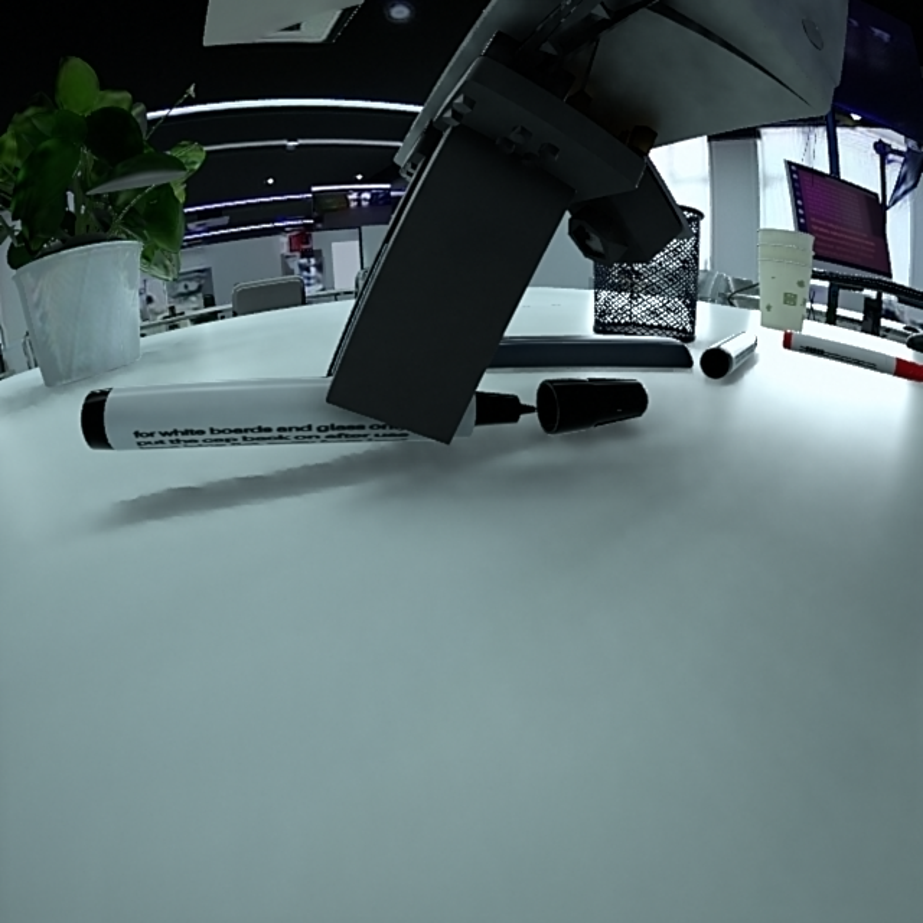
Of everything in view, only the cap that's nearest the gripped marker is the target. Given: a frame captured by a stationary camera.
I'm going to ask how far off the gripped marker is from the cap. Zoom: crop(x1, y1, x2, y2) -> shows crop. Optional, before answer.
crop(430, 330, 580, 480)
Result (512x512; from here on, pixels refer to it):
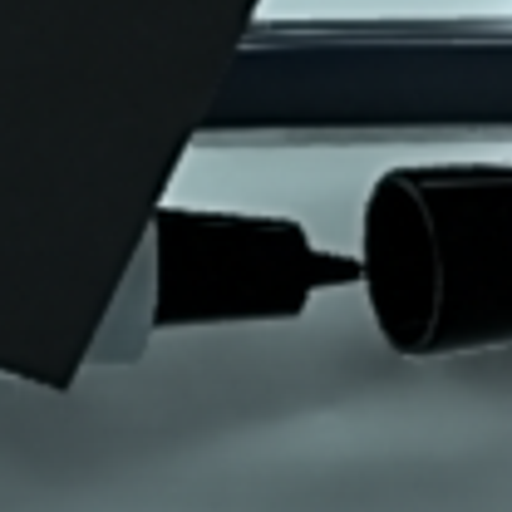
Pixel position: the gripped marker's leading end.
[358, 269]
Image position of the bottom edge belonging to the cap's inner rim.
[408, 345]
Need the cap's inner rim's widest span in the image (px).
161
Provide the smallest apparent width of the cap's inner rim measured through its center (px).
67
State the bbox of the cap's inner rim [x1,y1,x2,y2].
[366, 183, 435, 344]
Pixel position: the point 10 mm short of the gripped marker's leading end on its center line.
[245, 268]
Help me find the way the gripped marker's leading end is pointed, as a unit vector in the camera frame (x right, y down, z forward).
[0.96, -0.03, 0.29]
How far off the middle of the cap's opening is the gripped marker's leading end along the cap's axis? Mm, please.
4 mm
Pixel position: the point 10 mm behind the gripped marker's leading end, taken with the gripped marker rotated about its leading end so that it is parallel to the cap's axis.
[243, 282]
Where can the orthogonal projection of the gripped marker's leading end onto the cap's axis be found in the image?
[356, 268]
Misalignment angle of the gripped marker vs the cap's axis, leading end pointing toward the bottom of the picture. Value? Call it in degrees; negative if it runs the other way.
6
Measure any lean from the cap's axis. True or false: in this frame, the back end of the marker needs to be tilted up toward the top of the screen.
False
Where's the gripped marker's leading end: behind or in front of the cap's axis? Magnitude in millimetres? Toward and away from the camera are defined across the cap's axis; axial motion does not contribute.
0 mm
